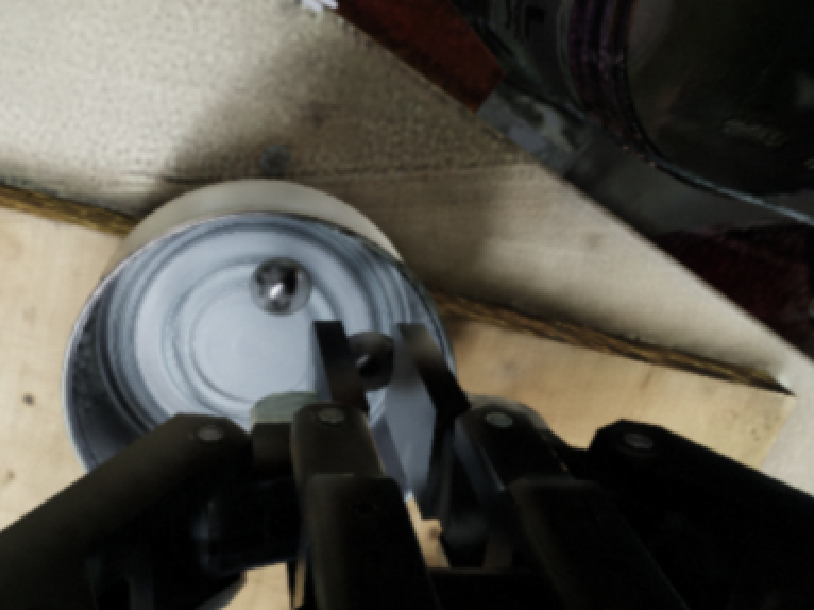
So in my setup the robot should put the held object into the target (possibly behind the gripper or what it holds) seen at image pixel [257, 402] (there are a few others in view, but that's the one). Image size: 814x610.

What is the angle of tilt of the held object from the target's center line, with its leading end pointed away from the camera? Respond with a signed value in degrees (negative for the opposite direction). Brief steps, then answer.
Leading end at (365, 359)
10 mm back along its center line: (371, 390)
If it were straight, that would be at (372, 381)
The difference has a component of 8.7 px farther from the camera
At about 4.53 px/mm, that's 8.7 / 4.53 = 1.9 mm
Its back end leans asin(1.9 / 10) = 11° that way, so its leading end points closer to the camera
=> -11
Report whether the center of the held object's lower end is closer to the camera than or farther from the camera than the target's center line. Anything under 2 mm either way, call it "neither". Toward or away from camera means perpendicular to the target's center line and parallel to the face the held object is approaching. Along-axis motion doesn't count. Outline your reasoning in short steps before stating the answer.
Leading end at (365, 359), target at (257, 402)
Gap along the axis ≈ 5.6 mm
Pushed straight in, it lands at (361, 347)
Its miss has a component of 36.6 px closer to the camera
Scale that way ≈ 4.16 px/mm
Offset = 36.6 / 4.16 = 8.8 mm
=> closer
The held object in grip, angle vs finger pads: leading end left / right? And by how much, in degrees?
0°
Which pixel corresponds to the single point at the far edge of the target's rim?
(289, 555)
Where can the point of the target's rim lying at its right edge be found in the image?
(451, 369)
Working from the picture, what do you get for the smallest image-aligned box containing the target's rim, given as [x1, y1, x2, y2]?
[68, 216, 450, 557]
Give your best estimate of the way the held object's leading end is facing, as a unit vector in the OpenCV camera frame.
[0.03, -0.58, 0.81]
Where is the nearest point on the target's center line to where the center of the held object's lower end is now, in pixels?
(257, 415)
